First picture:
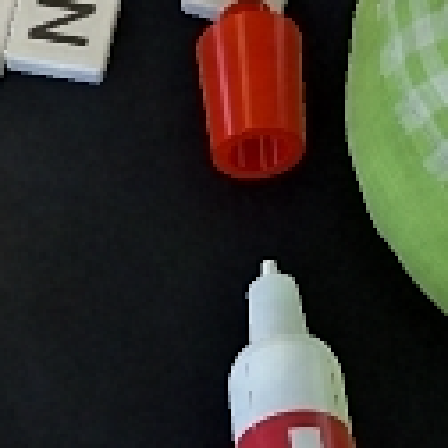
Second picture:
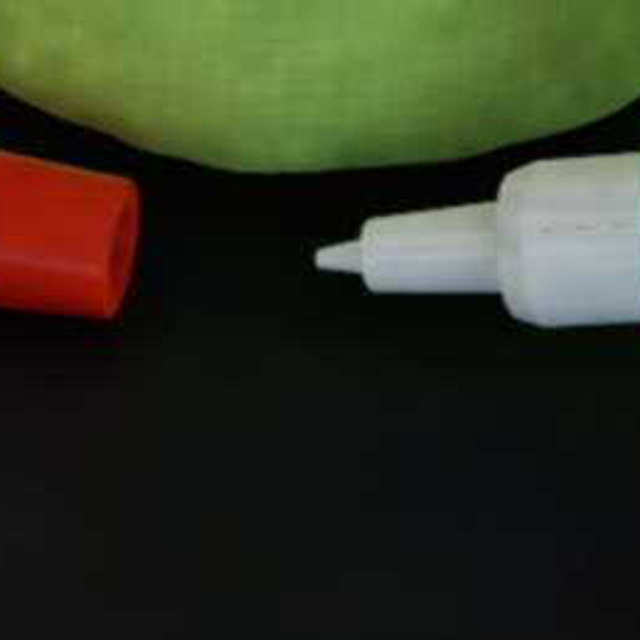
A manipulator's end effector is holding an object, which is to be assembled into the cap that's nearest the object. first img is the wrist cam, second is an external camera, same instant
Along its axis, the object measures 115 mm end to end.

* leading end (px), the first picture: [268, 262]
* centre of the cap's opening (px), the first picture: [258, 154]
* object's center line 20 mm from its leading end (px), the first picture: [281, 354]
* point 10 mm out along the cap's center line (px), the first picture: [263, 205]
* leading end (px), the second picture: [317, 259]
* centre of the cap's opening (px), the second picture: [121, 249]
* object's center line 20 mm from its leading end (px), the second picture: [493, 247]
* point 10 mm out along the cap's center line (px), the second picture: [206, 263]
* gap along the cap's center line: 23 mm
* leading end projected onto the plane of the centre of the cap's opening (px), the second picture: [120, 227]
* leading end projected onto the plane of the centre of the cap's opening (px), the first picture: [257, 142]
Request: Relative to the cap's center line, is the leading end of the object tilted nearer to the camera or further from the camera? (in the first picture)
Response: further
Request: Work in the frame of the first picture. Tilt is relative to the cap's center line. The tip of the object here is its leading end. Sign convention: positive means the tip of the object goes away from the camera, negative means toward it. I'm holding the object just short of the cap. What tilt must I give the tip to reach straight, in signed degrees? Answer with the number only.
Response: -16.0
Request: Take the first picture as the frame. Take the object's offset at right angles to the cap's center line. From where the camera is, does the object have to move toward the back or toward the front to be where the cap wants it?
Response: back
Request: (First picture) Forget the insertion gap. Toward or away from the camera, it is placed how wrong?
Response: Too much toward the camera
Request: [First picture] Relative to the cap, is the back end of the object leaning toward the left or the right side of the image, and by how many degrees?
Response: Toward the right side, 1.8 degrees
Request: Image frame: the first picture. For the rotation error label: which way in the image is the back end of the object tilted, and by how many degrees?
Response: Right, 1.8°
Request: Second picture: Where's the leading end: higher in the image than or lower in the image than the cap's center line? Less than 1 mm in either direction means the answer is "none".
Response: higher
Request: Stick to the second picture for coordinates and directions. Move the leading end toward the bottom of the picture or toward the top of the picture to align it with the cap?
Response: down
